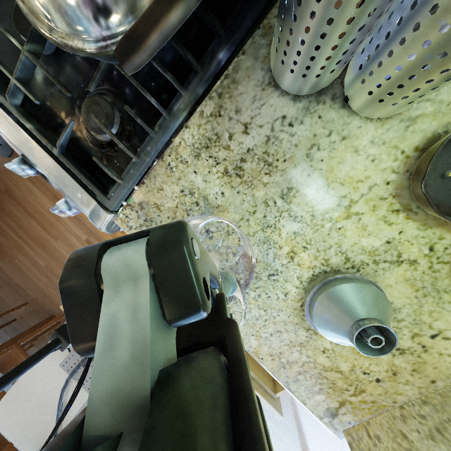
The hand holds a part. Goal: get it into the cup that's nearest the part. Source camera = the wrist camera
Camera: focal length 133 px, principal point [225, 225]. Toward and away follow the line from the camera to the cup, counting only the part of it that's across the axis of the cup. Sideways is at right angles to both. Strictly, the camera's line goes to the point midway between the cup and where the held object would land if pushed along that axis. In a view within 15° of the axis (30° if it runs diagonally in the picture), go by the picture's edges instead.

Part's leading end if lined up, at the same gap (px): [202, 269]
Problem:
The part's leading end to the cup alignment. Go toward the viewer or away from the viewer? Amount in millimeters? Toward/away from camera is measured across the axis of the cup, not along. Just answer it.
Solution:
1.3 mm toward
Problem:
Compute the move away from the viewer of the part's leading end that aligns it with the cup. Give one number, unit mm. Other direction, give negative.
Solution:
-1.3
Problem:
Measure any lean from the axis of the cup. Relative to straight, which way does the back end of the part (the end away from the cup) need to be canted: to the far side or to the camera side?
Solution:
Far side
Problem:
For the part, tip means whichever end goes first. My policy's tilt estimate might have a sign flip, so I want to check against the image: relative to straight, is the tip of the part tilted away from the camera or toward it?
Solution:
The tip is tilted away from the camera.
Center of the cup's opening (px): [206, 263]
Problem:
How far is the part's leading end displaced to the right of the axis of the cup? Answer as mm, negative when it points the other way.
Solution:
34.3
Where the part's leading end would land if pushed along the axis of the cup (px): [228, 273]
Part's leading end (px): [227, 280]
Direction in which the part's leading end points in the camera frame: [0.20, -0.03, 0.98]
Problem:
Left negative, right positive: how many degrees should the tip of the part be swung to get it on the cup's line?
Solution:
-6.4°
